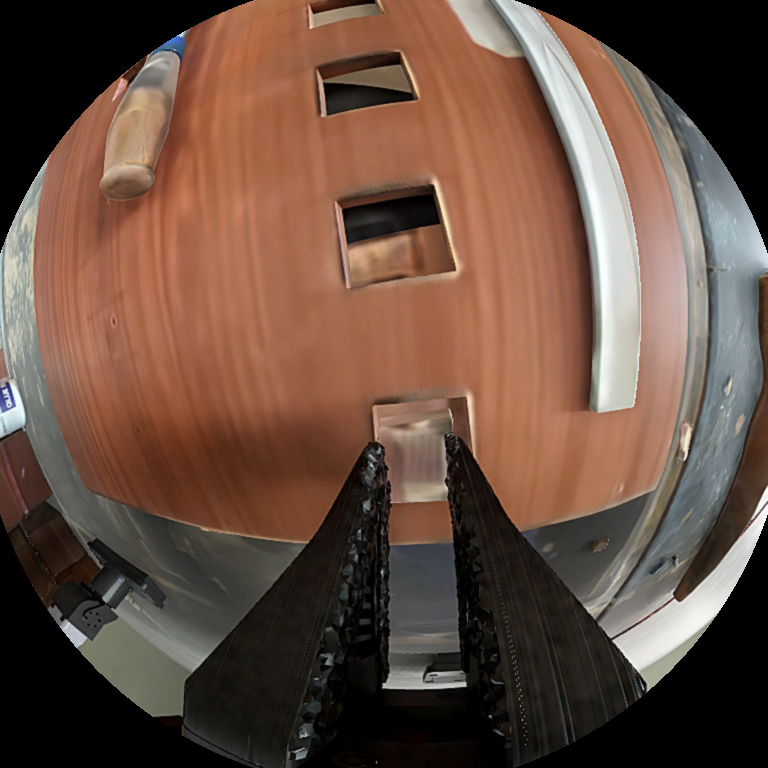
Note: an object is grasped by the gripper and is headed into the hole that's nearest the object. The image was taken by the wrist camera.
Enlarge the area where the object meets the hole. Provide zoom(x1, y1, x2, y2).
zoom(330, 330, 550, 550)
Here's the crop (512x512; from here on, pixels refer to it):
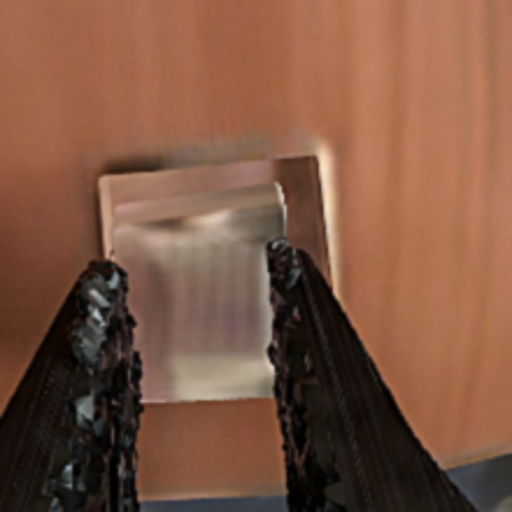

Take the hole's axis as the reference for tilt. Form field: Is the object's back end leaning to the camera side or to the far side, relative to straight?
The back end leans 8° to the far side.

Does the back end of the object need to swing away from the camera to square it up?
No

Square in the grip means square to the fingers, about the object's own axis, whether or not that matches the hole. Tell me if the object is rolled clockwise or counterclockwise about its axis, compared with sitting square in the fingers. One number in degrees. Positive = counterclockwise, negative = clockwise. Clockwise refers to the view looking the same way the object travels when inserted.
-1

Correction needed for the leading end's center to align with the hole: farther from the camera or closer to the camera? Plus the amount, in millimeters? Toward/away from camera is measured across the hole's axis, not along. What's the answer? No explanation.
Farther, 1 mm

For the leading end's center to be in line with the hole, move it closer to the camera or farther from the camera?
Farther

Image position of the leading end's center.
(201, 290)

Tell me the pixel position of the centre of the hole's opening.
(214, 256)

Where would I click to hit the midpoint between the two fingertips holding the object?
(197, 280)

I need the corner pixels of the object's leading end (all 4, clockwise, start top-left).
(102, 193), (279, 178), (281, 366), (137, 375)

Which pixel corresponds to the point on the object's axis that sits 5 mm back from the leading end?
(201, 313)

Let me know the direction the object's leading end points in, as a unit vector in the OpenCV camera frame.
[0.09, -0.42, 0.90]

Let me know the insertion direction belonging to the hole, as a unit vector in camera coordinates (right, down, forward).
[0.10, -0.29, 0.95]

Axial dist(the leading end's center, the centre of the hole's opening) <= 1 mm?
No

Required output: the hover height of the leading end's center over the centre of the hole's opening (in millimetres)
12 mm

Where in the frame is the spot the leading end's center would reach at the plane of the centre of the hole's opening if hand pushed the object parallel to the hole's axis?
(200, 251)

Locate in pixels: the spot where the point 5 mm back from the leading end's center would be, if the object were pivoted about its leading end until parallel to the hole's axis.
(201, 309)
